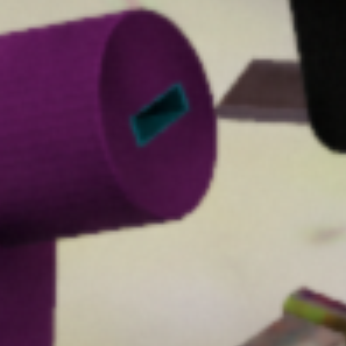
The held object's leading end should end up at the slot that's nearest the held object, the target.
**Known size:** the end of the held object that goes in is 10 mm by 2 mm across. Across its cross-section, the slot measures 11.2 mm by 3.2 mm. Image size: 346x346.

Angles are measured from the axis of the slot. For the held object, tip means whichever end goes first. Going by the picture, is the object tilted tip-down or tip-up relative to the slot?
tip-up
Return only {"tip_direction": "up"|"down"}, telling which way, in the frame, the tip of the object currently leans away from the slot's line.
{"tip_direction": "up"}
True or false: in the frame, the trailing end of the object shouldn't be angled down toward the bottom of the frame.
True
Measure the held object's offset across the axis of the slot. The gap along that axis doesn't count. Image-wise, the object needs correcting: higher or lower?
Lower
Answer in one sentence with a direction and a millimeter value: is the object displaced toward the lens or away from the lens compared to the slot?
It is displaced 4.7 mm away from the lens.
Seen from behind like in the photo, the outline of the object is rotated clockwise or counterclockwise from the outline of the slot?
counterclockwise
